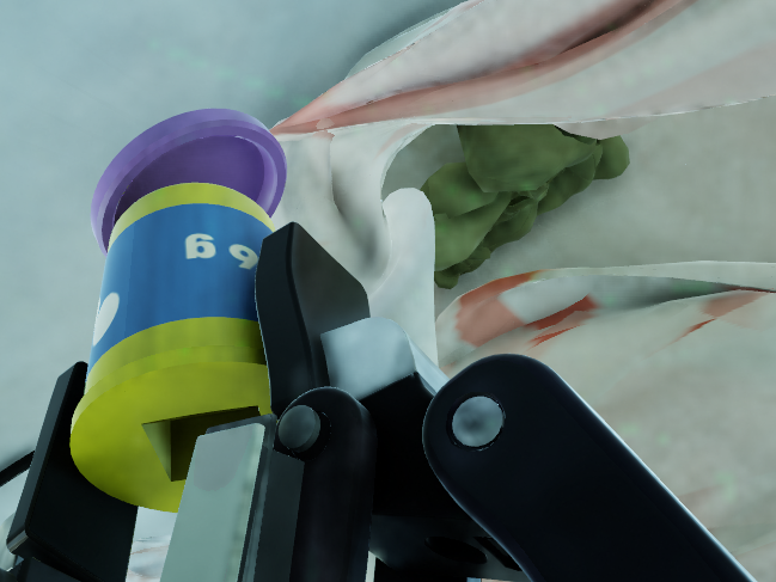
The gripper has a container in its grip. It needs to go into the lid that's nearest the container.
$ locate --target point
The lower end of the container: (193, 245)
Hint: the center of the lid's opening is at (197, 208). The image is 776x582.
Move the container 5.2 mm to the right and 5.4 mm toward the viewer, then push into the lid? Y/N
No. That move goes the wrong way. Tilt the container's tail end 18° to the right and 11° away from the viewer, pivoting on its leading end. Move the container 5.2 mm to the right and 5.4 mm away from the viewer. Then push it straight in.
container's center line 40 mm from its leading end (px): (201, 407)
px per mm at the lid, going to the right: 4.1
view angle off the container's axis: 45°
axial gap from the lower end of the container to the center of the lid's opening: 13.2 mm
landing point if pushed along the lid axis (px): (171, 207)
